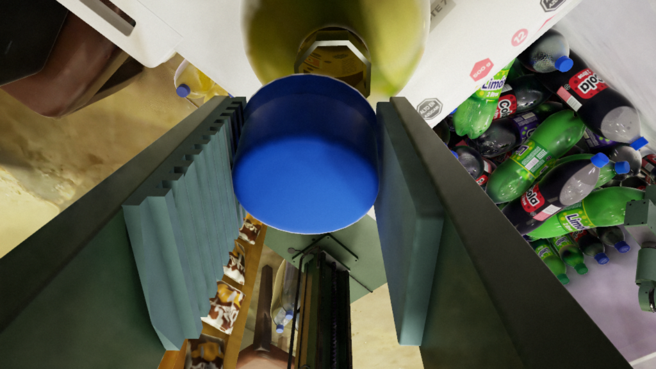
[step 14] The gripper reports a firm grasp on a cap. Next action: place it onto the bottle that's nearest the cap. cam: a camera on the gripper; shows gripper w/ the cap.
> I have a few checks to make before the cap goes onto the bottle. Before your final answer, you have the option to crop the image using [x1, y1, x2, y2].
[170, 0, 450, 280]
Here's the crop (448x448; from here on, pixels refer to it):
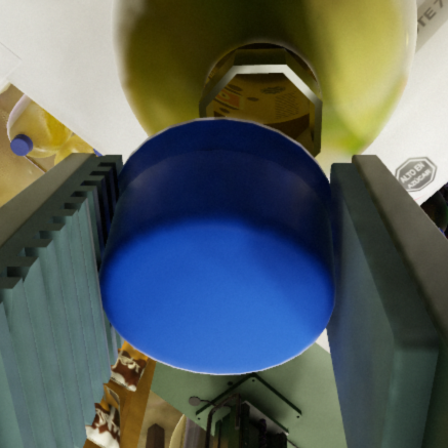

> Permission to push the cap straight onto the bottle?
No. Swing the cap's tail end 13 degrees toward the viewer, pivoting on its leading end. Move the cap 4.6 mm to the right and 1.9 mm toward the viewer. Then push it straight on.
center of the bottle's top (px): [259, 128]
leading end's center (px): [224, 215]
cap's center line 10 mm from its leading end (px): [220, 263]
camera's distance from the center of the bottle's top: 11.8 cm
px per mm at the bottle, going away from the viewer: 5.1
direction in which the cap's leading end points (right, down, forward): [0.02, -0.73, 0.69]

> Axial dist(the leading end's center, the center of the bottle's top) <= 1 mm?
no
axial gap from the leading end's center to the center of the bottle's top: 35.7 mm
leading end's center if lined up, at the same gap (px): [257, 206]
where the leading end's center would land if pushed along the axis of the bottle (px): [235, 135]
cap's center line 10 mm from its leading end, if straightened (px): [219, 249]
